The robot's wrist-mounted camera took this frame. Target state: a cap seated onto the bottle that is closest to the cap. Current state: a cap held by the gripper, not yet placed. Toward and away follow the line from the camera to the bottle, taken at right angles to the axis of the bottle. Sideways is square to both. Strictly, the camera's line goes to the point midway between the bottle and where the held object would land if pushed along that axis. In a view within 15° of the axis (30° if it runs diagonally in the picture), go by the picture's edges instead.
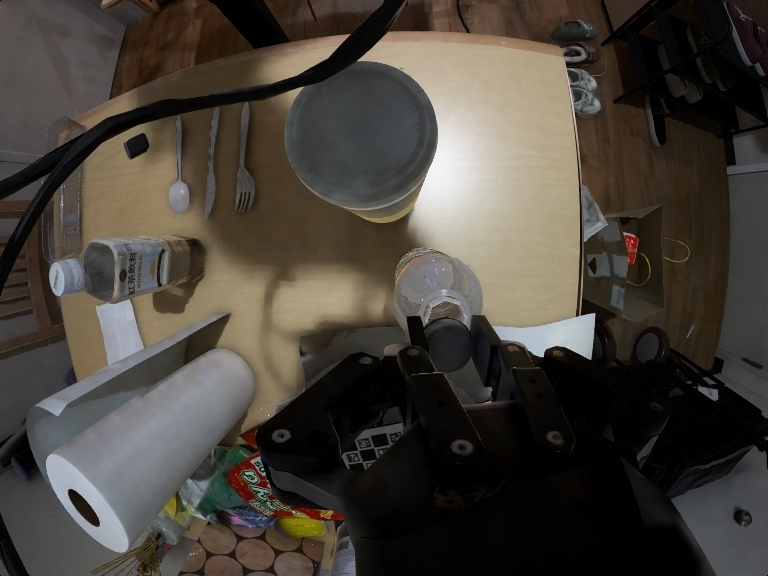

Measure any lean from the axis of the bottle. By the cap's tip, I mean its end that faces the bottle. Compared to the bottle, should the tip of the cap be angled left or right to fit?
Right.
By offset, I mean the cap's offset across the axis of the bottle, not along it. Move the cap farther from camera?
No
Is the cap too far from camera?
Yes
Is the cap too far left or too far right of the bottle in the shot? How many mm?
Left, 7 mm
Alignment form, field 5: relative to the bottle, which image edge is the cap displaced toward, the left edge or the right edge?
Left edge
